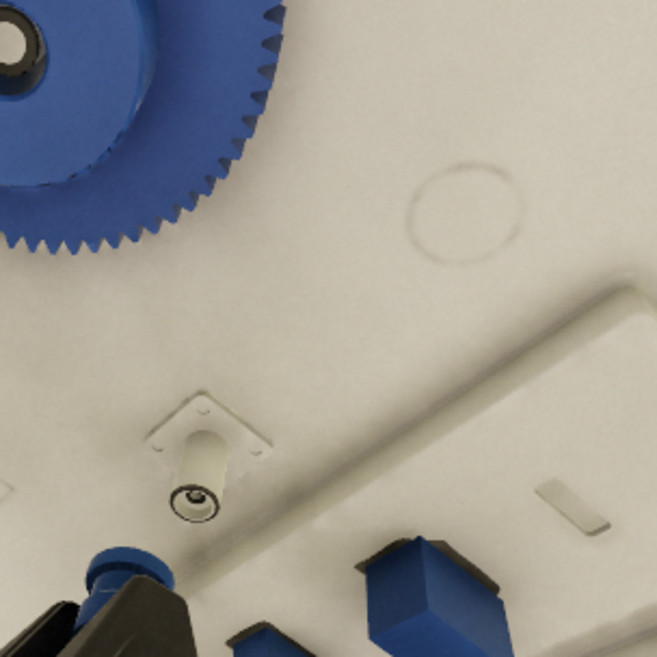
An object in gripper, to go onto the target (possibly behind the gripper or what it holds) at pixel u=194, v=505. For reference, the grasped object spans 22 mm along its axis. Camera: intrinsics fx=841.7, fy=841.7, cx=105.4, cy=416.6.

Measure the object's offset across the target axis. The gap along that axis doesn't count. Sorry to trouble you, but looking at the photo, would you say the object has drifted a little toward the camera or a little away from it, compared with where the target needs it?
away
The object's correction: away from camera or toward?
Toward the camera.
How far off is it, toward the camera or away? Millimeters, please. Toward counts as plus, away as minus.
-9.9 mm
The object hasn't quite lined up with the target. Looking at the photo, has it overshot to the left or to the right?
It has overshot to the left.
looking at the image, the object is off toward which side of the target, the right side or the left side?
the left side
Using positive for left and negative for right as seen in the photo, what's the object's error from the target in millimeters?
+7.3 mm
